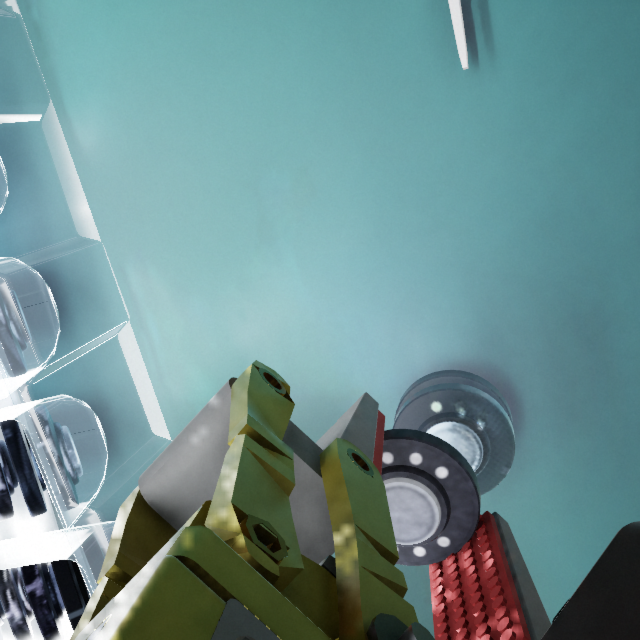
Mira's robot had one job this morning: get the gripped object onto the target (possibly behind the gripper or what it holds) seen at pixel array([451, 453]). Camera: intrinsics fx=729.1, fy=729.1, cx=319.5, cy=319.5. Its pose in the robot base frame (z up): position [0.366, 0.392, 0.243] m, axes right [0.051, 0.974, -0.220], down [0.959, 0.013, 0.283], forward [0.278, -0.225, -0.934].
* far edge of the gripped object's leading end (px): (398, 552)
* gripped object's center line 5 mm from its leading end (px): (404, 503)
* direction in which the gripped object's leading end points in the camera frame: [0.23, -0.31, 0.92]

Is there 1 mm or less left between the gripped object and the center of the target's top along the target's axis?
no
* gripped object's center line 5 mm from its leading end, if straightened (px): (405, 503)
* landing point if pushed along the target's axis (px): (418, 440)

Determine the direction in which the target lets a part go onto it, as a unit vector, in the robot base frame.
[0.00, 0.00, -1.00]

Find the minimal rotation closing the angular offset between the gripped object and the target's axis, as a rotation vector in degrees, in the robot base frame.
[-1, -2, 0]

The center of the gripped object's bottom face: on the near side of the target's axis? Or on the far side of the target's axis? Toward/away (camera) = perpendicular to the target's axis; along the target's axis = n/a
near side

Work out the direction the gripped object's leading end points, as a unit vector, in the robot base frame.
[-0.03, 0.01, -1.00]

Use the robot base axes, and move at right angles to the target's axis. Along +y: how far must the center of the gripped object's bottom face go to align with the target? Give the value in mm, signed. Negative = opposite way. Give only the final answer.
9

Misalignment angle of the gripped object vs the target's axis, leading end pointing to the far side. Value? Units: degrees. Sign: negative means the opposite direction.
-1.7

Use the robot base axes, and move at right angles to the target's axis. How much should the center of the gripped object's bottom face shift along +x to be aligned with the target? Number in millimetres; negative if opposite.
3
